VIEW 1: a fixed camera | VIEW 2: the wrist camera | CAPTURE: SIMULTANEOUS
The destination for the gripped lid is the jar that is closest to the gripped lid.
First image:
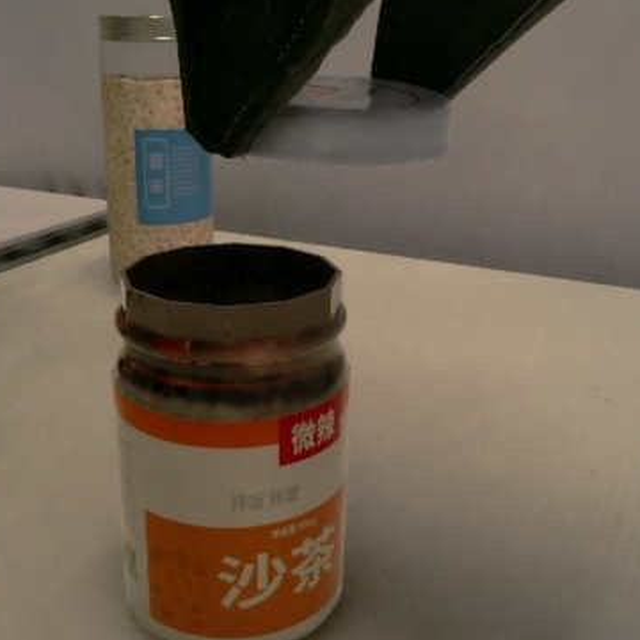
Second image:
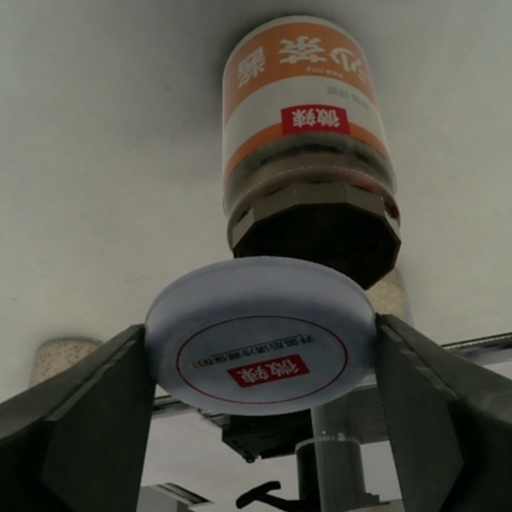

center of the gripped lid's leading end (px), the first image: [321, 136]
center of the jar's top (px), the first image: [231, 270]
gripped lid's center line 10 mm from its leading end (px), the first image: [324, 95]
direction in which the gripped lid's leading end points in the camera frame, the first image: [-0.07, 0.92, 0.38]
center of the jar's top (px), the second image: [316, 259]
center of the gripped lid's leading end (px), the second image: [261, 330]
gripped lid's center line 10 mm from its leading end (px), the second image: [262, 362]
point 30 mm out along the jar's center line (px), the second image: [325, 339]
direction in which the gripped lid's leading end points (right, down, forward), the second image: [-0.05, -0.79, 0.62]
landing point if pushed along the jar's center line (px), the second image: [257, 238]
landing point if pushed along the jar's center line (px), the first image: [318, 265]

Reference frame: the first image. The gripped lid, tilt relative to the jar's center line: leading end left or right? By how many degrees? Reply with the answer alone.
3.1 degrees left

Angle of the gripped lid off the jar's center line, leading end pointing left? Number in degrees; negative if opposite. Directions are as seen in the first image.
3.1

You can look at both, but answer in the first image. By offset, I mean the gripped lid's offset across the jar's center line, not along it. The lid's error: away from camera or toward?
Away from the camera.

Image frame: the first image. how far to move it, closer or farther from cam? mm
closer, 4.8 mm

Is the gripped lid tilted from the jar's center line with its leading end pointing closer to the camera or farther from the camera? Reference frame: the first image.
farther

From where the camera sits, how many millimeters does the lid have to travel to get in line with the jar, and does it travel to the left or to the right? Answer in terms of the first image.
22.1 mm, to the left

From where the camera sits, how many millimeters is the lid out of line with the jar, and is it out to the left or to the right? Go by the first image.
22.1 mm, to the right

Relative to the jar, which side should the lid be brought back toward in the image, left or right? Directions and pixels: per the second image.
Right

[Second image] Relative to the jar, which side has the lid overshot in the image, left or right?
Left
